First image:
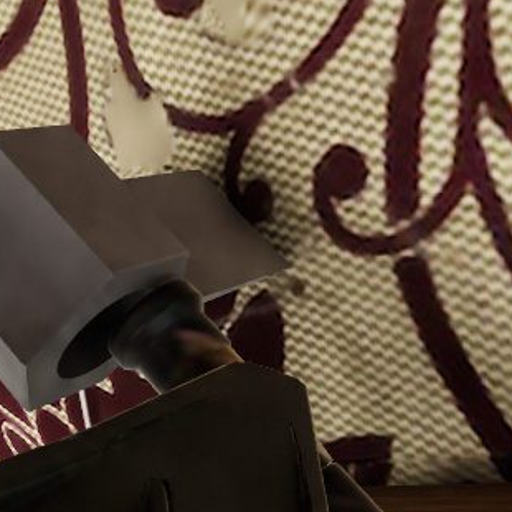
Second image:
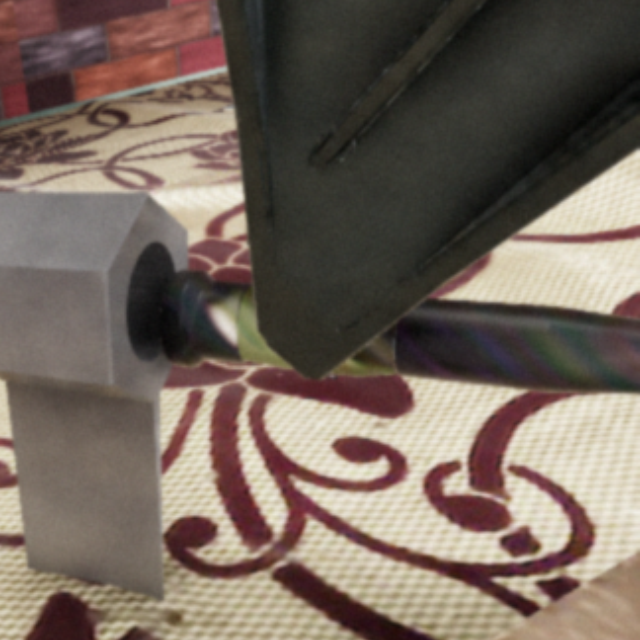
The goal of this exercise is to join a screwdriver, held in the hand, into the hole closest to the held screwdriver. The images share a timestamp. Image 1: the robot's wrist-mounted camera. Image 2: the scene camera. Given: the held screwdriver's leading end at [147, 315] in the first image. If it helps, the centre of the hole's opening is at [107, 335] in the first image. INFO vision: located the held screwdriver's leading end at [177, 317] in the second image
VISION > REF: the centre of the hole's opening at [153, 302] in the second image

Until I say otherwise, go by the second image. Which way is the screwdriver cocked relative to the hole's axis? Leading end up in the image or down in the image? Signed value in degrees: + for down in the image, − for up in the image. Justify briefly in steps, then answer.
Leading end at [177, 317]
50 mm back along its center line: [486, 343]
If it were straight, that would be at [486, 343]
The difference has a component of 0.5 px down in the image
At about 6.58 px/mm, that's 0.5 / 6.58 = 0.1 mm
Its rear end leans asin(0.1 / 50) = 0° that way
Answer: 0

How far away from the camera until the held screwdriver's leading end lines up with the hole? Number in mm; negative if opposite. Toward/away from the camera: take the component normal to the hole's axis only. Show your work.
The second image: leading end at [177, 317], hole at [153, 302]
The first image: leading end at [147, 315], hole at [107, 335]
Let g be the gap along the axis, d the offset away from the second image's camera, and s the offset downward in the second image
s ≈ 2.3 mm
In the second image it looks 4.7 mm out along the axis: 0.91 g + 0.4 d = 4.7
In the first image it looks 7.1 mm across the axis (right is positive): 0.92 d + 0.38 s = 7.1
Solving: g = 2.2 mm, d = 6.8 mm
Answer: -6.8
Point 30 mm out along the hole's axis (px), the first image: [225, 468]
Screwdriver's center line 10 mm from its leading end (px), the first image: [186, 358]
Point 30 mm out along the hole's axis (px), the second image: [326, 315]
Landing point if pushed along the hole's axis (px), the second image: [166, 316]
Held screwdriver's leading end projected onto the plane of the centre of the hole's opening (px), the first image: [139, 306]

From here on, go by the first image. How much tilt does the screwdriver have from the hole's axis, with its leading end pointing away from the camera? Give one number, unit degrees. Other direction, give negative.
0

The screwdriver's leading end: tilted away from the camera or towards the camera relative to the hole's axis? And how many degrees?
0°
